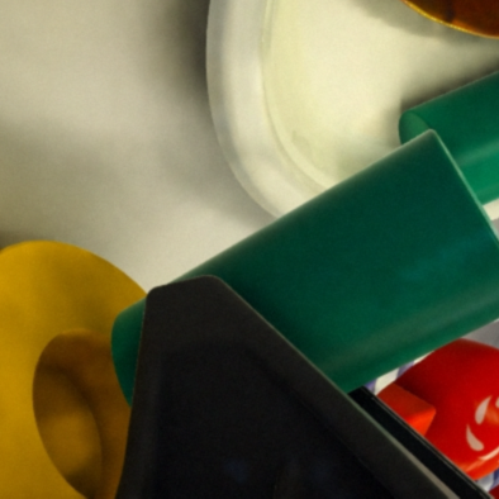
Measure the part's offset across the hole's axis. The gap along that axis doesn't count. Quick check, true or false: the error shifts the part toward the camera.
False
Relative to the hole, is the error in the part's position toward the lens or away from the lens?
Away from the lens
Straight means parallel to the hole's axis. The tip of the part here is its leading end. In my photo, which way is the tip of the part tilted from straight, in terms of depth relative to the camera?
Toward the camera
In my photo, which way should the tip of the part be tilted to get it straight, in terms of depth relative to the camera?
Away from the camera
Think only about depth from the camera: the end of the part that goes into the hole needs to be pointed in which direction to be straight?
Away from the camera
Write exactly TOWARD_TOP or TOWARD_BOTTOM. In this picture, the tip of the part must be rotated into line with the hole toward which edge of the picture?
TOWARD_TOP
